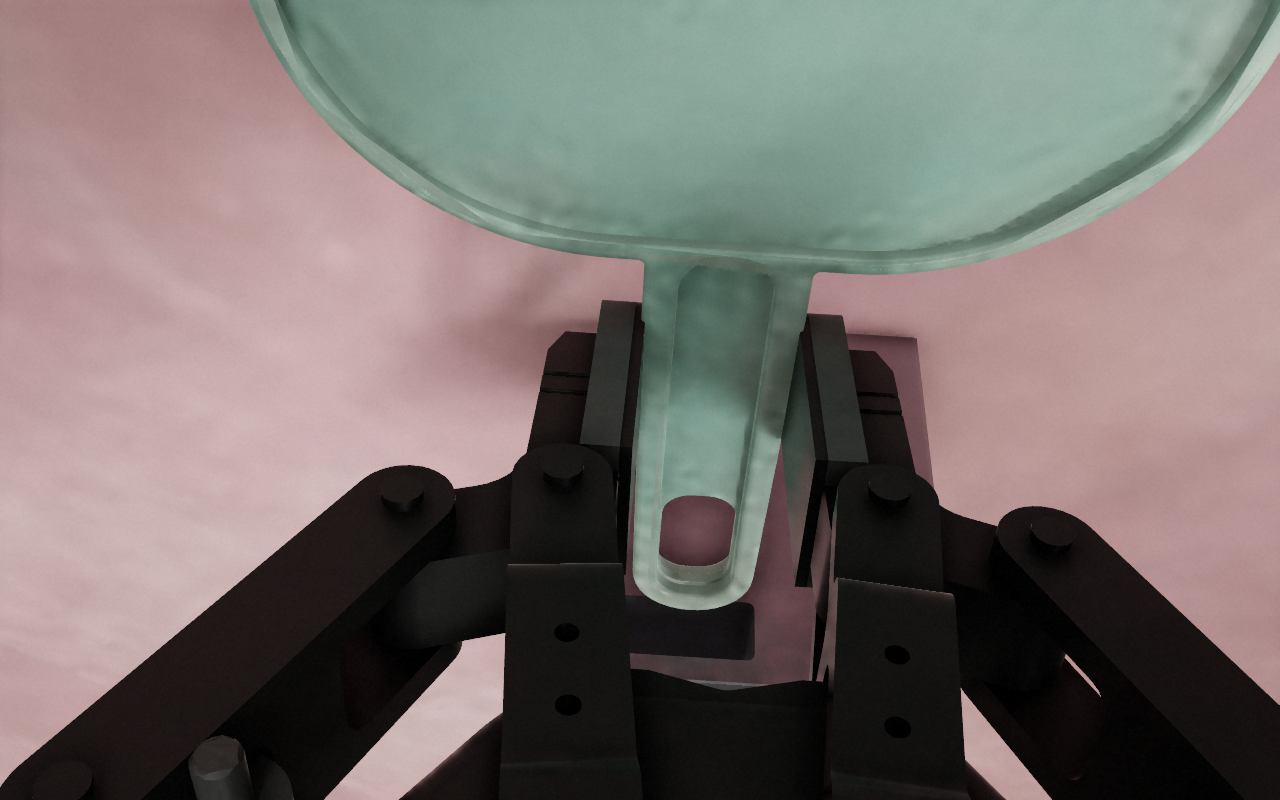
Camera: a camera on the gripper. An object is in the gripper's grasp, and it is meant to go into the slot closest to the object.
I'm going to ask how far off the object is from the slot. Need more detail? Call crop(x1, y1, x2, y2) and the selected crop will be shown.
crop(450, 340, 890, 780)
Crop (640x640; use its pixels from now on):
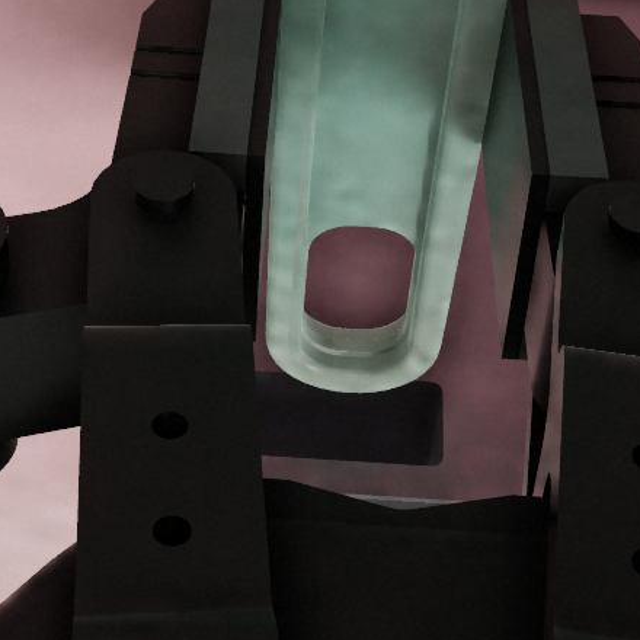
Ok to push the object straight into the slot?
No. Swing the object's rear end 6.8° nearer to the camera, pivoting on its leading end. Shift the object 4.7 mm nearer to the camera. Then guide it straight in.
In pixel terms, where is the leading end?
[347, 371]
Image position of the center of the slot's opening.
[340, 417]
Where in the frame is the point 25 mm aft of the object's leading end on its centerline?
[363, 239]
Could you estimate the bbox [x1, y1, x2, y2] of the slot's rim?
[235, 369, 443, 467]
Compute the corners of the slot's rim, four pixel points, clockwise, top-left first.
[241, 369], [442, 382], [443, 467], [235, 453]
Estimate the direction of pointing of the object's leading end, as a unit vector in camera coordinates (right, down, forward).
[-0.04, 0.72, 0.70]
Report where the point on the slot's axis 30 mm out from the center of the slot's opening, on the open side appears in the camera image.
[357, 287]
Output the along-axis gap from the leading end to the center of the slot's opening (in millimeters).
3.4
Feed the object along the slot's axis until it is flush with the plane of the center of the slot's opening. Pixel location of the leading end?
[346, 385]
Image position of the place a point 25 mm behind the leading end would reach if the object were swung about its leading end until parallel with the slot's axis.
[361, 260]
